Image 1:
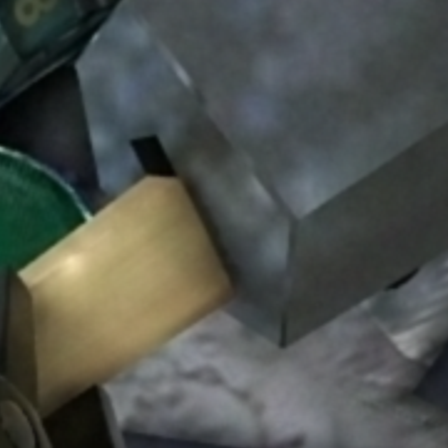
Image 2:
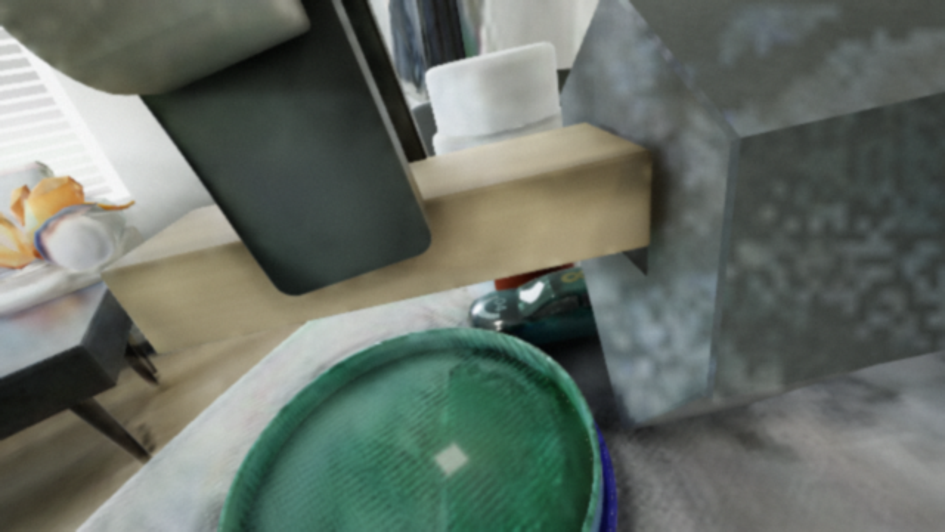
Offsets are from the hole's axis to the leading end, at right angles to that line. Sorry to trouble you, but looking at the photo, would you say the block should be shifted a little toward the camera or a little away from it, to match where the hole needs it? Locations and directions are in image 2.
away

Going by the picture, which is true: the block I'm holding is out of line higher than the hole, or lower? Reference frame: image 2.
higher

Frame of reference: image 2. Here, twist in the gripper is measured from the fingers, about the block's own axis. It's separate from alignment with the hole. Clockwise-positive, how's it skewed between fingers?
-3°
